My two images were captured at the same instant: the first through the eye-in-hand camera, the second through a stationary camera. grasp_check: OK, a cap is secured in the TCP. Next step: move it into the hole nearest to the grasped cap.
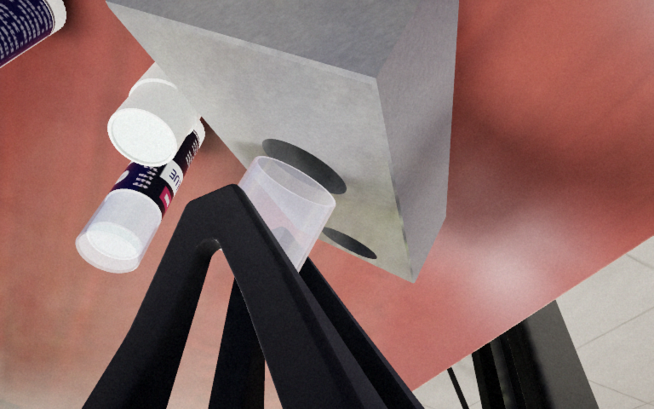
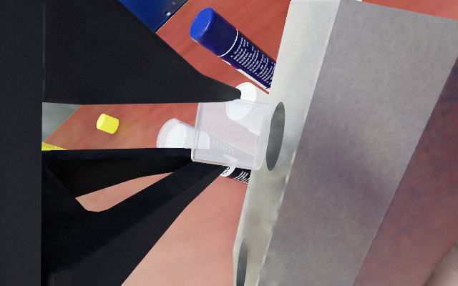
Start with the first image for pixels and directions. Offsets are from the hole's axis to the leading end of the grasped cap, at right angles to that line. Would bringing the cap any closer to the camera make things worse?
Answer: No
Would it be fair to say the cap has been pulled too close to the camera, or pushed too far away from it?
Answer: pushed
